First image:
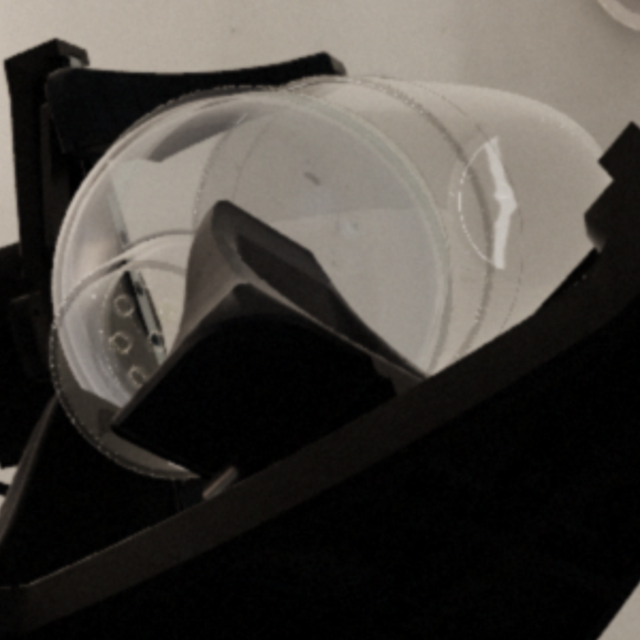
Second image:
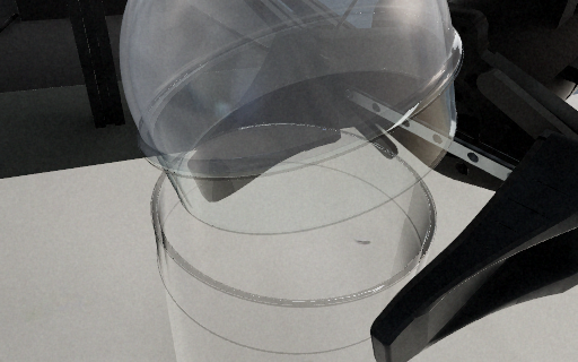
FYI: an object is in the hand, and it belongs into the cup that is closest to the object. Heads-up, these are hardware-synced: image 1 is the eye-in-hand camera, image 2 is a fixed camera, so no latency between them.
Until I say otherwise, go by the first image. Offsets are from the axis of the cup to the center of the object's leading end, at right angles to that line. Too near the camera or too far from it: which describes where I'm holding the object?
Too far from it.
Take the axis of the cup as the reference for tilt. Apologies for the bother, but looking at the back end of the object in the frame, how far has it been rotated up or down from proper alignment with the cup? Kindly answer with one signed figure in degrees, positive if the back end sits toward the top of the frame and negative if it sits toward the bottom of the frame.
-11°
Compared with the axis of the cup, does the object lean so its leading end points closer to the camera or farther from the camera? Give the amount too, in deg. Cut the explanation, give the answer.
Farther, 16 deg
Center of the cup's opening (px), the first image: (330,248)
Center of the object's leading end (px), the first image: (275,262)
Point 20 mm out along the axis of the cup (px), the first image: (286,257)
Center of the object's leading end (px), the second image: (308,135)
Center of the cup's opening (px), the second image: (294,192)
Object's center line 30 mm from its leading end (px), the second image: (278,36)
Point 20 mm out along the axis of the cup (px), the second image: (298,136)
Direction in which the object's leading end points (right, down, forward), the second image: [0.28, 0.78, 0.56]
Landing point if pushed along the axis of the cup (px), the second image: (304,187)
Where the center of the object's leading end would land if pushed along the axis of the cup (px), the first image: (316,253)
